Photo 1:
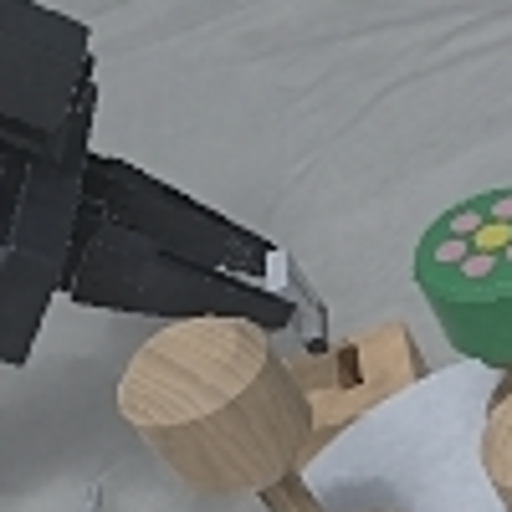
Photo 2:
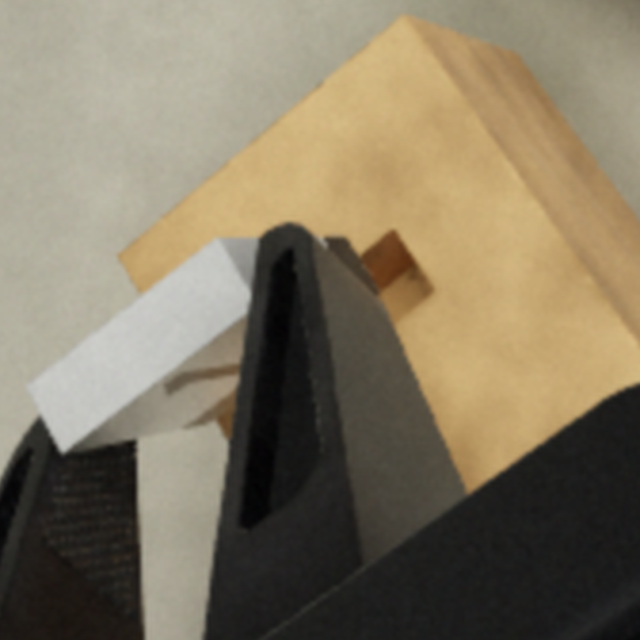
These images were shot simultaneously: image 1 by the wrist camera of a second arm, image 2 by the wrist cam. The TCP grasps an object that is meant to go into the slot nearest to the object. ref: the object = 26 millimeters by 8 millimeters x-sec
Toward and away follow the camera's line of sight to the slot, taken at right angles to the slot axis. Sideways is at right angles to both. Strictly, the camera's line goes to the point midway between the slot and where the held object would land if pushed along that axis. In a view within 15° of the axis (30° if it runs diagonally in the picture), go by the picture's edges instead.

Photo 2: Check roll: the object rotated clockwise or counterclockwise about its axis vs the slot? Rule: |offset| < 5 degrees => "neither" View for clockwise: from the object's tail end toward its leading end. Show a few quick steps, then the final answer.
Across its leading end, its midline runs from [265, 300] to [300, 358]
Matched to the slot, that would run from [264, 301] to [301, 357]
So it's rolled about 2° clockwise
Answer: neither

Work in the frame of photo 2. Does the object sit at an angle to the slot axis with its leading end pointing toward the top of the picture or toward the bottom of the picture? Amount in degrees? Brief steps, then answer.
Leading end at [282, 329]
30 mm back along its center line: [161, 343]
If it were straight, that would be at [155, 331]
The difference has a component of 12.7 px toward the bottom of the picture
At about 10.23 px/mm, that's 12.7 / 10.23 = 1.2 mm
Its tail end leans asin(1.2 / 30) = 2° that way, so its leading end points toward the top of the picture
Answer: up, 2 degrees

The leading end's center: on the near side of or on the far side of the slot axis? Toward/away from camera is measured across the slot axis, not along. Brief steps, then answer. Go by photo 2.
Photo 2: leading end at [282, 329], slot at [332, 326]
Photo 1: leading end at [321, 335], slot at [348, 367]
Let g be the gap along the axis, d the offset away from photo 2's camera, and s the offset downward in photo 2
s ≈ 0.2 mm
In photo 2 it looks 5.6 mm out along the axis: 0.41 g + 0.91 d = 5.6
In photo 1 it looks 16.2 mm out along the axis: 0.8 g + 0.4 d + 0.45 s = 16.2
Solving: g = 22.0 mm, d = -3.8 mm
Answer: near side

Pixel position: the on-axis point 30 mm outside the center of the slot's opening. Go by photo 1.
[317, 314]

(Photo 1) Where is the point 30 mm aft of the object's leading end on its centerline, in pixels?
[283, 279]

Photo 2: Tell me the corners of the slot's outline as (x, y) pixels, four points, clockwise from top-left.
[231, 360], [393, 227], [436, 291], [270, 424]

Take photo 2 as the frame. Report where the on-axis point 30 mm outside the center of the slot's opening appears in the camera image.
[222, 327]

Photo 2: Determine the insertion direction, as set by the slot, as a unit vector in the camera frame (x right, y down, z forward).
[0.39, 0.20, 0.90]

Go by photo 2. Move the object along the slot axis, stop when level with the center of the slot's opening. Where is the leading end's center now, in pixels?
[358, 327]

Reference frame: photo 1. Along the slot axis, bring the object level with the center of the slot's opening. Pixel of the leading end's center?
[344, 373]
